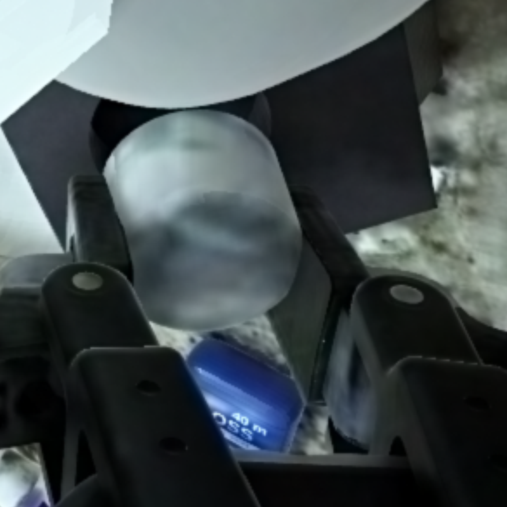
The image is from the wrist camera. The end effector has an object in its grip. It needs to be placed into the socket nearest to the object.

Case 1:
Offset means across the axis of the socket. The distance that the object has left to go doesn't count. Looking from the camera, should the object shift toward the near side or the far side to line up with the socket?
Near side

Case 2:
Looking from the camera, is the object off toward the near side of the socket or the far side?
Far side
